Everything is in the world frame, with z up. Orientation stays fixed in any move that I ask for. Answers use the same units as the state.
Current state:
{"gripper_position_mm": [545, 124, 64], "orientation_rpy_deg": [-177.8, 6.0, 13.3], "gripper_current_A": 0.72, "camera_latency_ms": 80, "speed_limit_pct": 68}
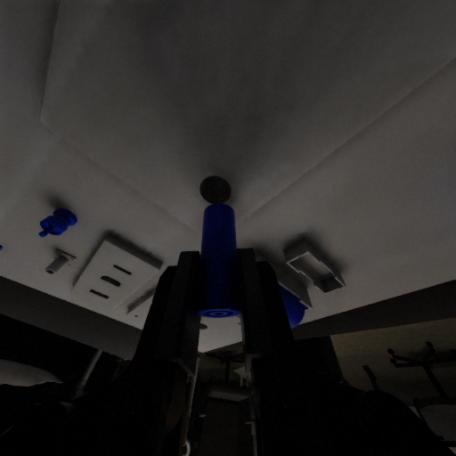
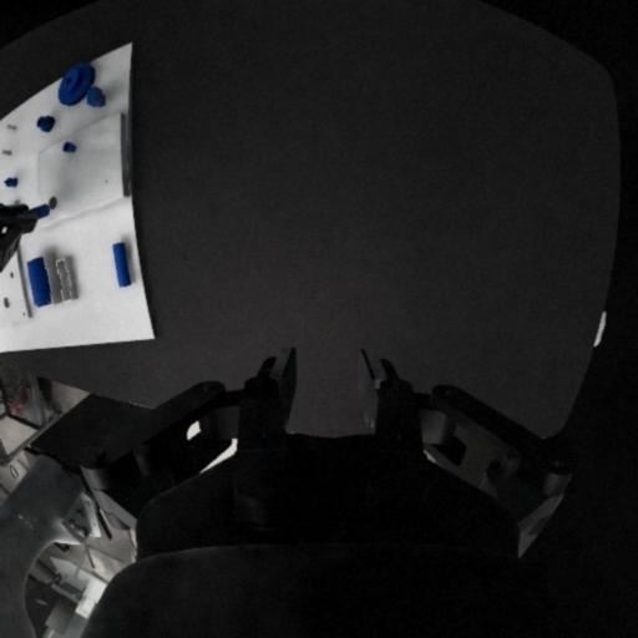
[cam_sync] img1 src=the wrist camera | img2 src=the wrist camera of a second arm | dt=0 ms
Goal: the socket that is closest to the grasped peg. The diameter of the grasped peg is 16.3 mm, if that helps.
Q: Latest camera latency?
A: 80 ms
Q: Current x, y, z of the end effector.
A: [545, 124, 64]
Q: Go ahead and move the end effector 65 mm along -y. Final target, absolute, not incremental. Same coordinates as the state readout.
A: [545, 59, 64]
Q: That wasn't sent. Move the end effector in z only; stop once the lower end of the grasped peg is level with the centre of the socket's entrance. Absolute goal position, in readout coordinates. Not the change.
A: [545, 124, 55]
